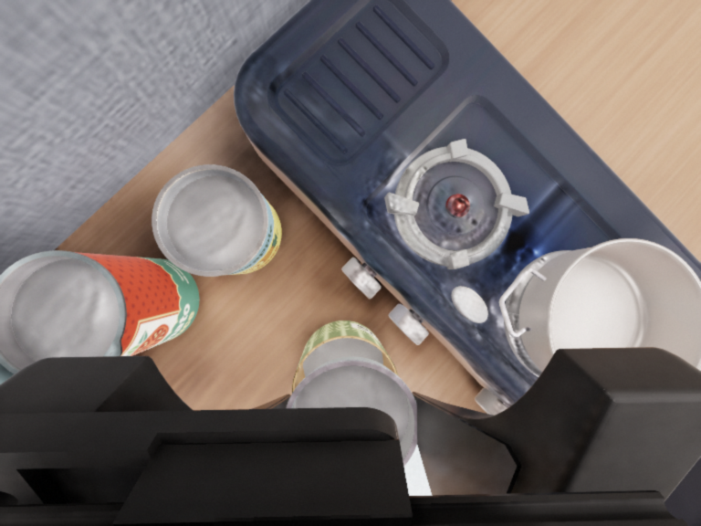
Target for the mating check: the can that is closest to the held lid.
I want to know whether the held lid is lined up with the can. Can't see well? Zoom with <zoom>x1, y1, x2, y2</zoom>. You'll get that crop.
<zoom>260, 310, 460, 510</zoom>
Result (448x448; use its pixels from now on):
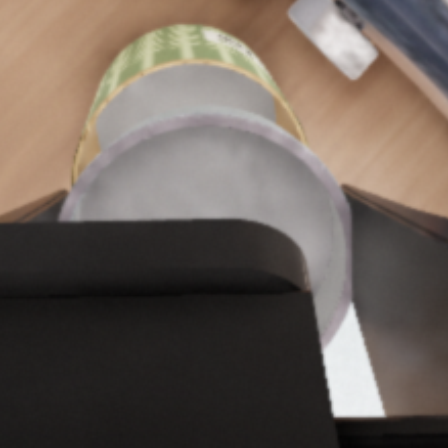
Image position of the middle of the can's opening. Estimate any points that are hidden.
(193, 180)
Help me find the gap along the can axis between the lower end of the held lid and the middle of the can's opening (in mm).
23.9 mm
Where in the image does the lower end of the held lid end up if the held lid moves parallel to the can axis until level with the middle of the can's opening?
(198, 185)
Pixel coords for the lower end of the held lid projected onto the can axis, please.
(199, 224)
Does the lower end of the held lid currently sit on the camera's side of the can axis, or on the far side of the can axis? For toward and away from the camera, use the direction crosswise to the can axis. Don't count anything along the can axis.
far side
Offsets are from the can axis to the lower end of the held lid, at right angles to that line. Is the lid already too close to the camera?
No
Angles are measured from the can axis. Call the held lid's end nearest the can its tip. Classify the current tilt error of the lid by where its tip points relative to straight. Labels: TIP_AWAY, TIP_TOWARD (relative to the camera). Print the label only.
TIP_TOWARD
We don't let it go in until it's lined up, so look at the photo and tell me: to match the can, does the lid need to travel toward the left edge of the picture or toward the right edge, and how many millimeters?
Toward the left edge, 1.0 mm
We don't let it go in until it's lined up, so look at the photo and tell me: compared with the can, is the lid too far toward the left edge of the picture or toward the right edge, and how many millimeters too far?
Toward the right edge, 1.0 mm
